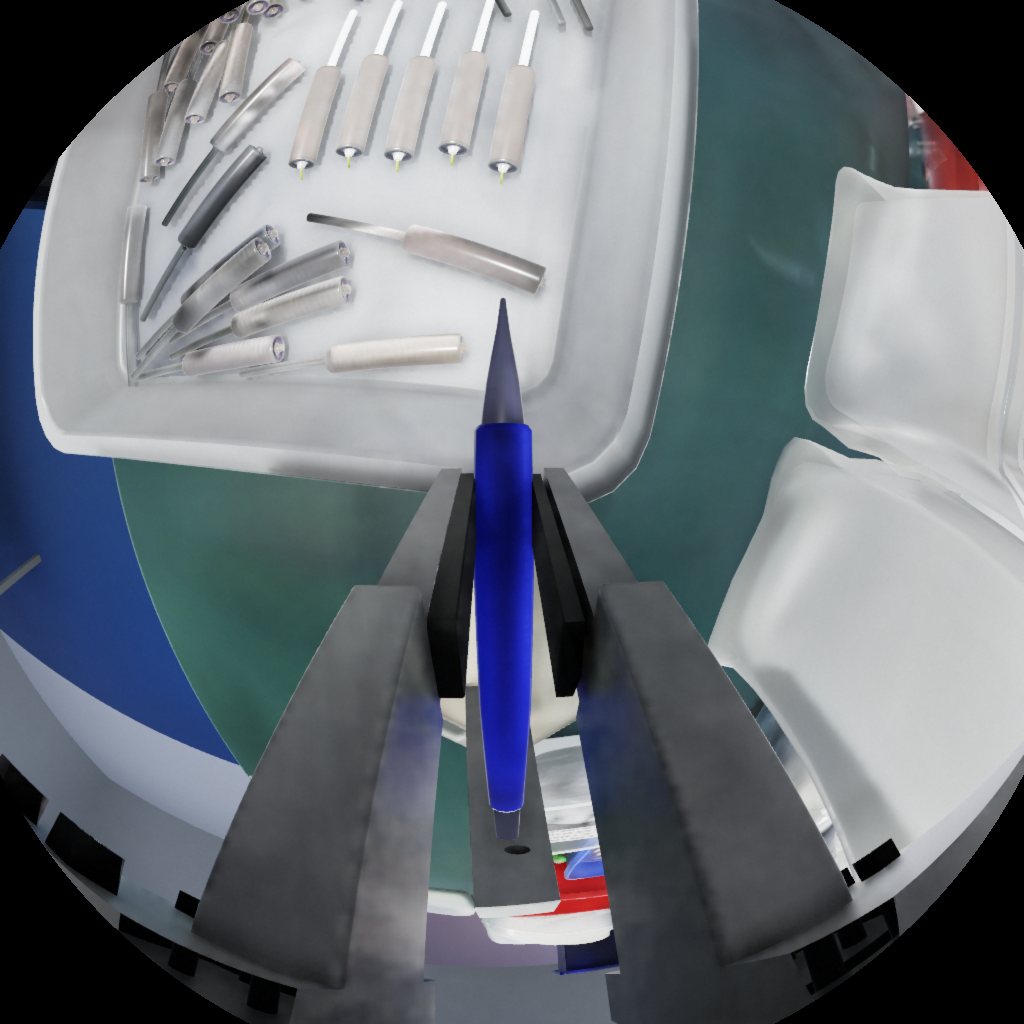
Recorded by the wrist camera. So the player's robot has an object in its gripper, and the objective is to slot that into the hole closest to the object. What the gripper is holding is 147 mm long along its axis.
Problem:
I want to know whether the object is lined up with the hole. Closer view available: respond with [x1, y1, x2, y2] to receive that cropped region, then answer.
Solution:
[450, 780, 550, 880]
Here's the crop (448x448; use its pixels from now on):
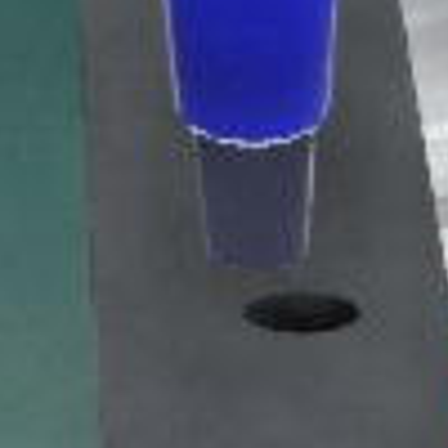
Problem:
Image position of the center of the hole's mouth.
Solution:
(301, 313)
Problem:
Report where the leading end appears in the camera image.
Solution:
(256, 268)
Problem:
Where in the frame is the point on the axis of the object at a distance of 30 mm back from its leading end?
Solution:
(252, 23)
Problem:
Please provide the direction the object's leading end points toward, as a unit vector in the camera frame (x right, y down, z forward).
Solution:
[0.00, 0.98, 0.18]
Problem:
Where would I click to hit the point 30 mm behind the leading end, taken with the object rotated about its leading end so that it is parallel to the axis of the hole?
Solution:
(252, 119)
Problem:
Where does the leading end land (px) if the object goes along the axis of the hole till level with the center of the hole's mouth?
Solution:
(257, 307)
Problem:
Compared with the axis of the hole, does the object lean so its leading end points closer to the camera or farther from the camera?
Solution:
Closer
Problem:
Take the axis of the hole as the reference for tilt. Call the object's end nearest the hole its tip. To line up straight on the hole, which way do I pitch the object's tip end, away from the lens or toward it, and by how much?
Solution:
Away from the lens, 14°
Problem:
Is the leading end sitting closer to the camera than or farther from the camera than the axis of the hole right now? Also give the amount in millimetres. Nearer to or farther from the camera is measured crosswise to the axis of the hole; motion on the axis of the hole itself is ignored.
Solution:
Farther, 0.5 mm
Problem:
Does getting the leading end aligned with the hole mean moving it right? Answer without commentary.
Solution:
Yes
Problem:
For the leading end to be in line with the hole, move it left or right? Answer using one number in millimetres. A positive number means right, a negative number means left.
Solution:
3.3
